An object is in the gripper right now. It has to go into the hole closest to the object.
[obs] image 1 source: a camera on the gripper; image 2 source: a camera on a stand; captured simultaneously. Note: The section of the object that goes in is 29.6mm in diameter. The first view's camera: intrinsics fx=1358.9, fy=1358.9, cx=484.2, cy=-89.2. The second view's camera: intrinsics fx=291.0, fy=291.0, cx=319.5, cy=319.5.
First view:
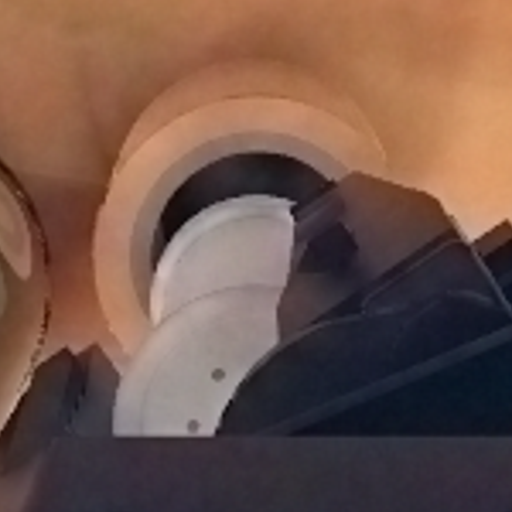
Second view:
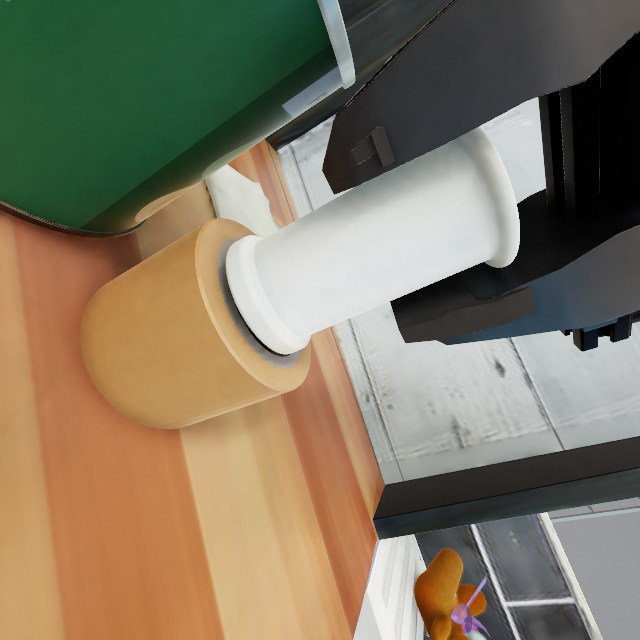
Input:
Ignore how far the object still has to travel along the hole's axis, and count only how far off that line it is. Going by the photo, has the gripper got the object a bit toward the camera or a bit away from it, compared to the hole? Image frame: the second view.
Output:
A bit toward the camera, 5 mm.
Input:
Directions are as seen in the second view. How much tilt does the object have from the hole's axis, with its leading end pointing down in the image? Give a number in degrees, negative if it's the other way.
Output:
1
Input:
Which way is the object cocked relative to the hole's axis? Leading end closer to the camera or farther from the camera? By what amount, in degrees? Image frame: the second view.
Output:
closer, 2 degrees
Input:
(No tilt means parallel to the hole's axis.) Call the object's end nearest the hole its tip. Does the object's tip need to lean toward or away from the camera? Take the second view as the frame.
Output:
It needs to lean away from the camera.
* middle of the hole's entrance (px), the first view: (254, 251)
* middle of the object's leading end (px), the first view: (253, 292)
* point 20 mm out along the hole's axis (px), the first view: (256, 293)
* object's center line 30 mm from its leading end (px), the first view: (251, 359)
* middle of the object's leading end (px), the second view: (265, 299)
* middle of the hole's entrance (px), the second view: (267, 302)
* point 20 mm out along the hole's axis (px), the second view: (334, 271)
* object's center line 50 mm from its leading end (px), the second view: (473, 197)
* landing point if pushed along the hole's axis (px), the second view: (257, 302)
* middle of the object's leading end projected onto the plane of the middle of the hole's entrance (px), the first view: (253, 287)
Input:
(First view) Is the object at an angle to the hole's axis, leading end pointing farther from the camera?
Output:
yes
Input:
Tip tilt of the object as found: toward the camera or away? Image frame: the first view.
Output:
As found, the tip is tilted 2° away from the camera.
